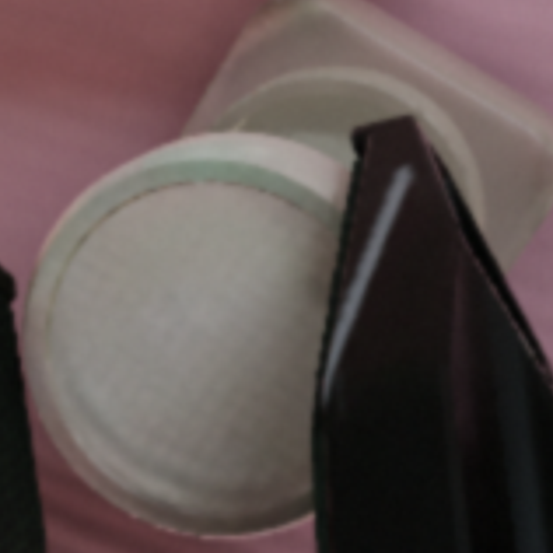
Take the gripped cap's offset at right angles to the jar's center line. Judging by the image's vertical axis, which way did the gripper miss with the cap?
Down
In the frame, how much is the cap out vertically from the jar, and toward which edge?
6 mm, toward the bottom edge
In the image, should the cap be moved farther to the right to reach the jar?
Yes
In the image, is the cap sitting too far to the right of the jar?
No
